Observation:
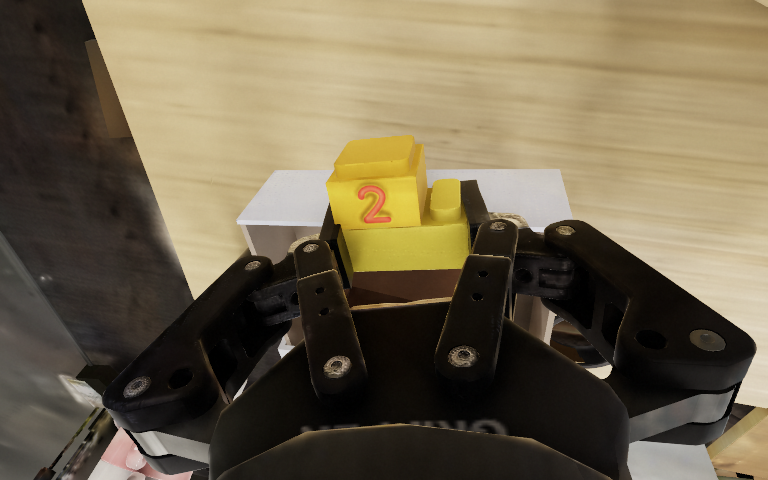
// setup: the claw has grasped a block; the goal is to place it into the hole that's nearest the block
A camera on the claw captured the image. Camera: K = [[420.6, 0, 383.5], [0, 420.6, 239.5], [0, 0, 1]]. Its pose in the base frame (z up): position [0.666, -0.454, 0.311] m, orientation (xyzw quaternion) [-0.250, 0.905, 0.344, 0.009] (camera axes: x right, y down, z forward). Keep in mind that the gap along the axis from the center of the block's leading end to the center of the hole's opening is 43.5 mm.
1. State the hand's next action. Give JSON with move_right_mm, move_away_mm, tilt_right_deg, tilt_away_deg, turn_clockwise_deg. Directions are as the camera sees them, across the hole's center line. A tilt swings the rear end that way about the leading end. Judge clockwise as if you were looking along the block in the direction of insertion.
{"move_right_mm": 1.0, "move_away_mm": -4.8, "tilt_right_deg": 18, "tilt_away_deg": -6, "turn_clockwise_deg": 1}
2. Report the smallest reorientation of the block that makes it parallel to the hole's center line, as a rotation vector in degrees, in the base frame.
[-6, -2, -18]
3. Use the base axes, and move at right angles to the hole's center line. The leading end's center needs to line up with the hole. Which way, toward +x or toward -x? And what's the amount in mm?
1 mm -x
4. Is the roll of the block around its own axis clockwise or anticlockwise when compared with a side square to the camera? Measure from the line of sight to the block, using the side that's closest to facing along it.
Clockwise
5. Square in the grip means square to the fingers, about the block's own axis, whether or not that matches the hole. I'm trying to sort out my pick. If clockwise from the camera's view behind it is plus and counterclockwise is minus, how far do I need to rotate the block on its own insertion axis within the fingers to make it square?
-7°
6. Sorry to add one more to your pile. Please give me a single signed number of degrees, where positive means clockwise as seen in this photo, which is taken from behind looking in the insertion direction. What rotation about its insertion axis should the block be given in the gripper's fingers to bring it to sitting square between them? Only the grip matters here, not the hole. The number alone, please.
-7
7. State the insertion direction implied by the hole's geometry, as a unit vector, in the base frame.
[-0.31, 0.95, 0.00]
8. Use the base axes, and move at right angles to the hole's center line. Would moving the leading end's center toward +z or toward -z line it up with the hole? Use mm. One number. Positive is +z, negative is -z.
+5
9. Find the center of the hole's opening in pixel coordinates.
(393, 323)
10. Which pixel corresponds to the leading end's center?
(410, 248)
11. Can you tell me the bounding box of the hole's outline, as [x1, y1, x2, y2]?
[331, 285, 447, 367]
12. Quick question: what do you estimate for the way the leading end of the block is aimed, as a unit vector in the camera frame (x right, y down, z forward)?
[0.14, 0.85, 0.51]
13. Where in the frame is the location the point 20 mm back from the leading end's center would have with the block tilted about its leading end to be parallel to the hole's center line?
(420, 209)
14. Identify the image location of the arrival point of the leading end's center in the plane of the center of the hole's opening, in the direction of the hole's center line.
(393, 315)
